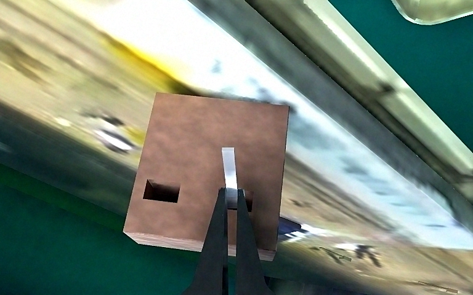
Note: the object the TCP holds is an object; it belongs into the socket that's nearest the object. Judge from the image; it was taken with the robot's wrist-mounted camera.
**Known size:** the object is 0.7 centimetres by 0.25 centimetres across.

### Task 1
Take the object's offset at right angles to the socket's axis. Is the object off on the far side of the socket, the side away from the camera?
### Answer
No
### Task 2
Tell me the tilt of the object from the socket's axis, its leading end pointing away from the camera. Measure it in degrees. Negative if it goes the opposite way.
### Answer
-12
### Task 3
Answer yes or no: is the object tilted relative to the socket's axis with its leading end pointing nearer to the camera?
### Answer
Yes
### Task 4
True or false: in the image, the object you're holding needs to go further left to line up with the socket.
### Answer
False
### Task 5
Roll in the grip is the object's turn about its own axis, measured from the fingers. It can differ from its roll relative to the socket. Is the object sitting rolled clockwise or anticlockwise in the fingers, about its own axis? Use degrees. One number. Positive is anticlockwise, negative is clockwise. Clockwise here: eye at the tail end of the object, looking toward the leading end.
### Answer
-1
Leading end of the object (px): (233, 204)
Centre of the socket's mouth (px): (235, 199)
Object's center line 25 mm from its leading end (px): (228, 158)
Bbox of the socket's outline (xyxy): [216, 187, 253, 212]
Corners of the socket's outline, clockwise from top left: (219, 187), (253, 191), (251, 212), (216, 207)
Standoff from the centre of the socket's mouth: 7 mm
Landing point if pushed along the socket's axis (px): (233, 210)
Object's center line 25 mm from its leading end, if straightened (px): (230, 177)
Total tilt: 12°
